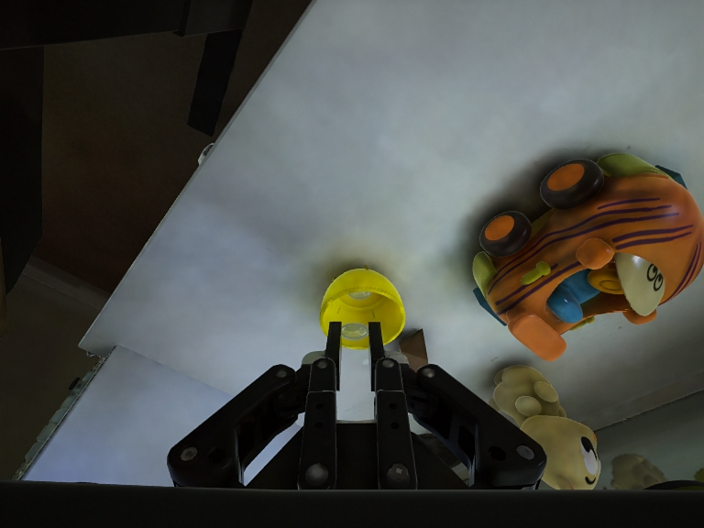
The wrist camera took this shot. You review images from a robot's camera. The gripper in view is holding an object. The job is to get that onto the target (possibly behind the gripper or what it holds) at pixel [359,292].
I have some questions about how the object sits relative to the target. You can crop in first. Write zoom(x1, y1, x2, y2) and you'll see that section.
zoom(310, 250, 440, 380)
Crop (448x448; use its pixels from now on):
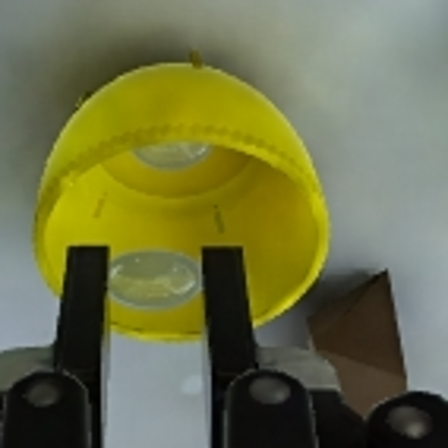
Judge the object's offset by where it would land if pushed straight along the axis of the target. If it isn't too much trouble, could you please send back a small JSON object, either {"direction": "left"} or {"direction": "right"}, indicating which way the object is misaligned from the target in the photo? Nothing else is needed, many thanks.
{"direction": "left"}
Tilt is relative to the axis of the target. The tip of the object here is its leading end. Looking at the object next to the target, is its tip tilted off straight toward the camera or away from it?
Its tip is tilted off toward the camera.
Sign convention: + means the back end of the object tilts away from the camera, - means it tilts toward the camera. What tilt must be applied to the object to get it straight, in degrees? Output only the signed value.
-25
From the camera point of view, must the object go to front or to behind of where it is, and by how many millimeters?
To behind, 6.6 mm
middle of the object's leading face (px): [151, 264]
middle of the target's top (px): [171, 146]
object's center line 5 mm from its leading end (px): [152, 291]
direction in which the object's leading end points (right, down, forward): [-0.01, -0.87, 0.49]
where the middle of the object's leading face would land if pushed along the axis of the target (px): [147, 123]
